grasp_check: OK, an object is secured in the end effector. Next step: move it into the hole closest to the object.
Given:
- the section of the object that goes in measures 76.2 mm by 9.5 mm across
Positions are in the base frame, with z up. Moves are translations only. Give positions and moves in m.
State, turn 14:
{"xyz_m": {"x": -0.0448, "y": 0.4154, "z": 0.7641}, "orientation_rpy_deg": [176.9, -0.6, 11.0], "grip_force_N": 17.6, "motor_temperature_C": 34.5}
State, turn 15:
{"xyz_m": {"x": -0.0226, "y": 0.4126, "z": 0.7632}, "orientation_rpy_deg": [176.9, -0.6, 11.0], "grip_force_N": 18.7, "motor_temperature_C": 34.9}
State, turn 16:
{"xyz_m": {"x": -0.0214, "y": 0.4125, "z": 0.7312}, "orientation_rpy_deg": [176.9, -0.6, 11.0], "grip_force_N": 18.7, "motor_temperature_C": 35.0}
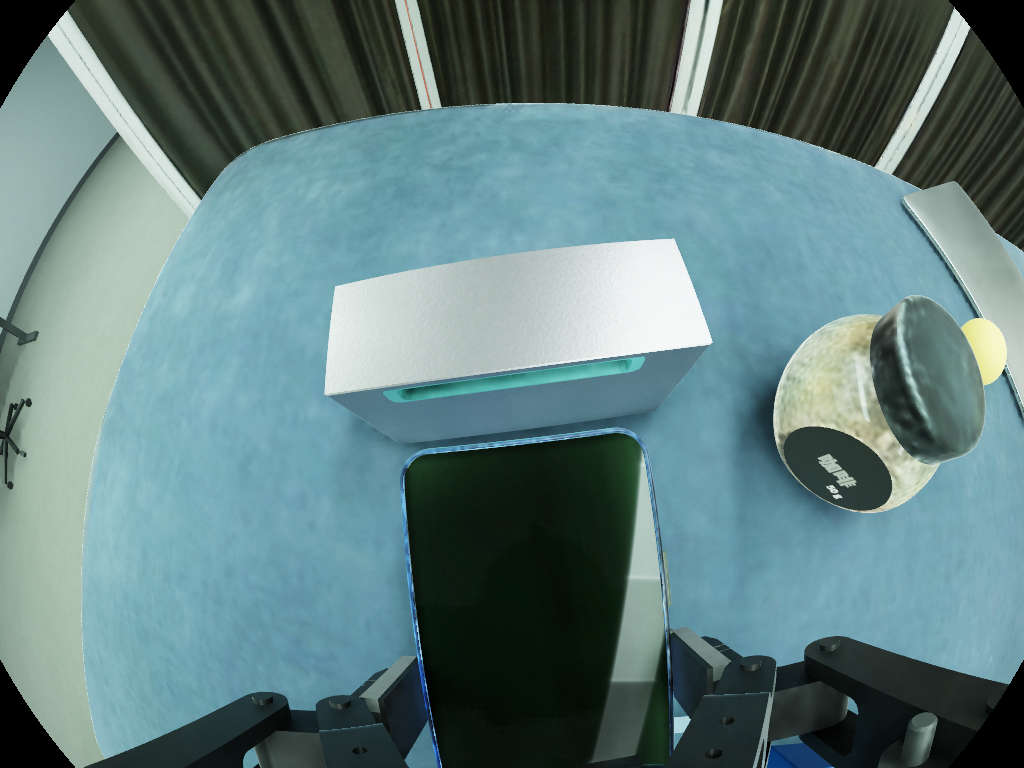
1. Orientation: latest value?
[176.9, -0.6, 11.0]

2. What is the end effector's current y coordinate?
0.4125 m

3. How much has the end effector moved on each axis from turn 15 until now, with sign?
{"x": 0.0012, "y": -0.0001, "z": -0.0320}
